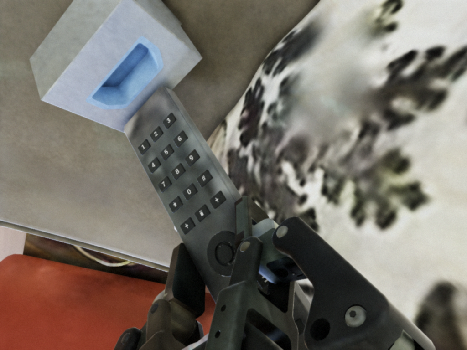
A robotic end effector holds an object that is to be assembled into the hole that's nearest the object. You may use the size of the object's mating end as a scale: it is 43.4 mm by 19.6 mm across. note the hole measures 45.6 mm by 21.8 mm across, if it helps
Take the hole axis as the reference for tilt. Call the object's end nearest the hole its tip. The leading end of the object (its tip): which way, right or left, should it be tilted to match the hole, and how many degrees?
Right, 3.6°
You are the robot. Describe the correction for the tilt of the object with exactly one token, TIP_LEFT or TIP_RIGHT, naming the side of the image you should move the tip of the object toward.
TIP_RIGHT
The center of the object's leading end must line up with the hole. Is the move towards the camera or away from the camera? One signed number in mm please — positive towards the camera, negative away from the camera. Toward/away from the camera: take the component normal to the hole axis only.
30.4
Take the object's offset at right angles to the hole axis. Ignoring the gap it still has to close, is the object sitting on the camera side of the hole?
No
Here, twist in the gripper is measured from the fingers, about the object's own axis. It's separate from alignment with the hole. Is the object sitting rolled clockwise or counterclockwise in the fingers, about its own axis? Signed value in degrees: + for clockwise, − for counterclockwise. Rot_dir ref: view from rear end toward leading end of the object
-1.3
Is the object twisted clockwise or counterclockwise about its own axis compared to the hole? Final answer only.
counterclockwise
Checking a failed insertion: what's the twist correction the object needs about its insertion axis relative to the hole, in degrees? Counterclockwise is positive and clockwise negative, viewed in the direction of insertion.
-1.6°
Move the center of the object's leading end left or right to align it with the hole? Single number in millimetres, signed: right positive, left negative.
-3.8
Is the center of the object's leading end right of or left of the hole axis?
right
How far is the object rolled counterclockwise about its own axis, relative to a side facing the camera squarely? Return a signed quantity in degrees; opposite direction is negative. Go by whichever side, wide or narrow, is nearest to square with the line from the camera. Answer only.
26.9
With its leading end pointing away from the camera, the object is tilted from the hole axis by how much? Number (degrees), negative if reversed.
-5.9
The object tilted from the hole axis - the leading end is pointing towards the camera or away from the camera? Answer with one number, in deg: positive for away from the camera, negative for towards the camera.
-5.9
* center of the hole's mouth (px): (128, 79)
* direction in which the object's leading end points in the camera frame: [-0.52, -0.77, 0.36]
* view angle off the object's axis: 52.1 degrees
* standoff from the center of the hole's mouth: 2.1 mm
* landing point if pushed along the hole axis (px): (150, 109)
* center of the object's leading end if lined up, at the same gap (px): (129, 81)
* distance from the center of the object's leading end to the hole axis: 30.6 mm
